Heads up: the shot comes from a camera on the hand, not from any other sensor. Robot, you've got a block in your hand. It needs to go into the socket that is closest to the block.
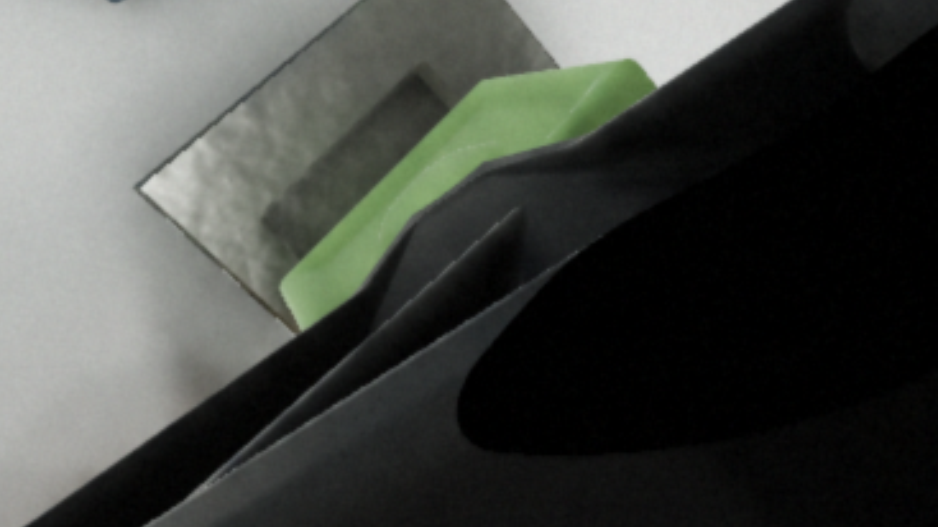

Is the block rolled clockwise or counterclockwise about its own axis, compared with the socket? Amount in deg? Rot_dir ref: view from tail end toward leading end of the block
1° counterclockwise
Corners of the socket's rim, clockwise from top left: [255, 217], [425, 57], [553, 204], [420, 375]
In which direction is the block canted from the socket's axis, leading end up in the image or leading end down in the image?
Up
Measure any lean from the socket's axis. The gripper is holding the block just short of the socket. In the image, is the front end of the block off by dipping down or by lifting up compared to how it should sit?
up
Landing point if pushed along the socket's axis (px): [412, 251]
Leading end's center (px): [479, 264]
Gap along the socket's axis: 0.0374 m
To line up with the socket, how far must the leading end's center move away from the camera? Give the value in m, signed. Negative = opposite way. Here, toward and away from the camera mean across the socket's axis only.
0.0009
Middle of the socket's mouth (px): [422, 210]
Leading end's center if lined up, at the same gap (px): [490, 213]
